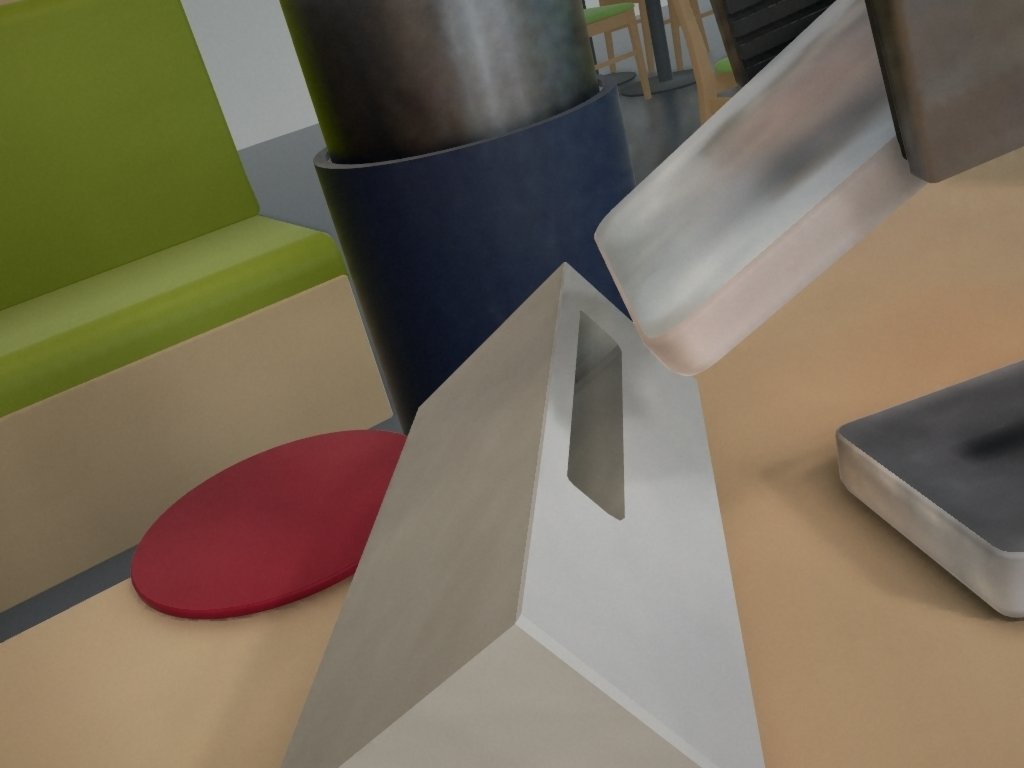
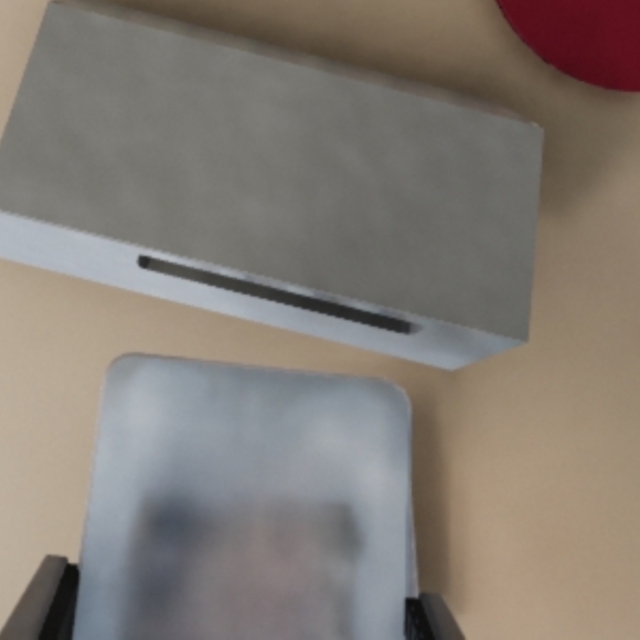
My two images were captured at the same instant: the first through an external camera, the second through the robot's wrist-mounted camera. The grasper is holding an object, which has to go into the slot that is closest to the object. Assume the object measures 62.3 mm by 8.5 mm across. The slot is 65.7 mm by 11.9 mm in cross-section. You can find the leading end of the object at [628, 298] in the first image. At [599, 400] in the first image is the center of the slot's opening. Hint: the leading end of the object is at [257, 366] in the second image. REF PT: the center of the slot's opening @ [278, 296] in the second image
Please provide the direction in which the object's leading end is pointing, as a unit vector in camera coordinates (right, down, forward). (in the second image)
[0.10, -0.94, 0.33]
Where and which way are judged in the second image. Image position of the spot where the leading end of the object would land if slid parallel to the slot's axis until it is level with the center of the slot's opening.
[274, 281]
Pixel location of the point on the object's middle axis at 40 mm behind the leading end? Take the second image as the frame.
[241, 581]
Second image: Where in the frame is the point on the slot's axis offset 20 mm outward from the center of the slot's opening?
[261, 385]
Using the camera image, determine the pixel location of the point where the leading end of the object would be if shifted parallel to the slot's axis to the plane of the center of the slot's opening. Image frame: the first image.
[552, 369]
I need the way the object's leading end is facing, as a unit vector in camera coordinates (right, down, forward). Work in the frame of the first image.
[-0.72, 0.65, 0.25]
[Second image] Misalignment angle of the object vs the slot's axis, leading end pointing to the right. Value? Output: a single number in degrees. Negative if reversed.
-7
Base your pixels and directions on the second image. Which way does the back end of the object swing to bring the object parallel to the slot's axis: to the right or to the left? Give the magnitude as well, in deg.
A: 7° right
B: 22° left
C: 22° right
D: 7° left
D
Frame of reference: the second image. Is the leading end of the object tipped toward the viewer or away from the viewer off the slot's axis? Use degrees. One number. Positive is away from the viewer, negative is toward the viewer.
-5
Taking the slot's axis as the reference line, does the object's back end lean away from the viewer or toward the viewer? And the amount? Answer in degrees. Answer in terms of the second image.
Away, 5°
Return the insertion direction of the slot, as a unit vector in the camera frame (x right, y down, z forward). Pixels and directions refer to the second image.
[0.22, -0.89, 0.40]
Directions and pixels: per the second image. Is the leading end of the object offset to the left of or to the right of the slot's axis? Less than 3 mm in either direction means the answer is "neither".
neither
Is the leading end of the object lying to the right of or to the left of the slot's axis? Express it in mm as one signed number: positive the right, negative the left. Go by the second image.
-1.6
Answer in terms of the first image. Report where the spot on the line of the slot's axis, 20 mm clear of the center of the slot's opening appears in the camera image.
[682, 325]
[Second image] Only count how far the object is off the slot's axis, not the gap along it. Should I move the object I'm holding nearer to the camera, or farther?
I should move it farther.
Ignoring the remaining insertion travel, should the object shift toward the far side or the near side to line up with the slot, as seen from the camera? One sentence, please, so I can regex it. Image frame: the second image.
It should shift toward the far side.
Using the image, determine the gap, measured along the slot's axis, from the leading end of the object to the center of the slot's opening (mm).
18.1 mm
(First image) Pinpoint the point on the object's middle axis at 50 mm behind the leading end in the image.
[876, 75]
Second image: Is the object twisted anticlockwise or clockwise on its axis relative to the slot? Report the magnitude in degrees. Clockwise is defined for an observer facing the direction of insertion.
Anticlockwise, 5°
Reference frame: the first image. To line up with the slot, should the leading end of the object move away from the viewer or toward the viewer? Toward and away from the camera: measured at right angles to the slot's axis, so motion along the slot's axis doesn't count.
Away
